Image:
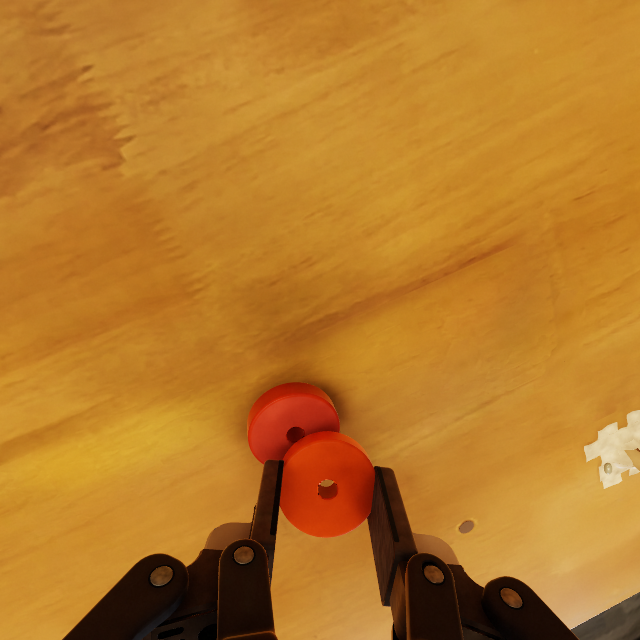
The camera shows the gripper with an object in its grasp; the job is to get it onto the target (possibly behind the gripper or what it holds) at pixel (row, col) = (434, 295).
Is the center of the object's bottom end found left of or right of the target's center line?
Right

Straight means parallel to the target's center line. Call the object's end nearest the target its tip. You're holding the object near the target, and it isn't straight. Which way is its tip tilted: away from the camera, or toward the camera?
away

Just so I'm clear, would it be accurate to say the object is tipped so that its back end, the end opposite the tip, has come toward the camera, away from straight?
Yes

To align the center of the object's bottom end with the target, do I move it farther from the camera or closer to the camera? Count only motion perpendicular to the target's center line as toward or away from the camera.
Closer

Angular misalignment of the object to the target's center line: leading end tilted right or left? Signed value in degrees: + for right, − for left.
5

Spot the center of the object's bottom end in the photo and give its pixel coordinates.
(326, 477)

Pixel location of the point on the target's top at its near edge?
(283, 396)

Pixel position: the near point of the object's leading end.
(314, 432)

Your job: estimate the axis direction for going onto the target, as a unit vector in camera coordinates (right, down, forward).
[-0.21, -0.35, 0.91]

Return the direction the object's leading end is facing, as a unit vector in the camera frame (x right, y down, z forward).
[-0.05, -0.05, 1.00]

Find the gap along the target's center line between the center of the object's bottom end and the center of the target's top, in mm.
10.2 mm

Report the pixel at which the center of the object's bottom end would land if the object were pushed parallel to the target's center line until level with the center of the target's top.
(320, 459)

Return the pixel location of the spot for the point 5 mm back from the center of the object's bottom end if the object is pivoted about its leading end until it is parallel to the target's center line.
(329, 486)
